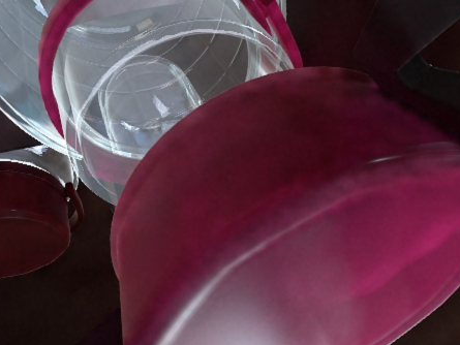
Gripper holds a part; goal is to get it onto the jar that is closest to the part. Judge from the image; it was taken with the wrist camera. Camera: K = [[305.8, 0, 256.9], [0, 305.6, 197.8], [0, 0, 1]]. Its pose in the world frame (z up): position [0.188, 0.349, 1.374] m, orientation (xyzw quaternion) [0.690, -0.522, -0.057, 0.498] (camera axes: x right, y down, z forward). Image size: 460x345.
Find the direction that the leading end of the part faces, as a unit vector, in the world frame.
[-0.17, -0.19, -0.97]
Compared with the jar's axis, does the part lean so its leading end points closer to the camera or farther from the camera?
Farther
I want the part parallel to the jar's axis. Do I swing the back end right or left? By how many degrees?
Right, 1°
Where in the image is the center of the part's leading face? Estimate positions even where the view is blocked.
[282, 227]
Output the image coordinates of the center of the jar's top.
[200, 141]
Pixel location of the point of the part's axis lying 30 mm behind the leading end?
[326, 299]
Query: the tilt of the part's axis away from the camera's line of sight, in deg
53°
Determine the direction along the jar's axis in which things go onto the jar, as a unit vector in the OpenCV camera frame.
[-0.44, -0.75, 0.50]
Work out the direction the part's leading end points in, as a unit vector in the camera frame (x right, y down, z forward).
[-0.36, -0.62, 0.70]
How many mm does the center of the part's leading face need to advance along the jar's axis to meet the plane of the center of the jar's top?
52.1 mm
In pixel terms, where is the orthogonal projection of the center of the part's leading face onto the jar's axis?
[253, 240]
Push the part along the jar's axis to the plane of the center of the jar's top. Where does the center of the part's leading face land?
[225, 132]
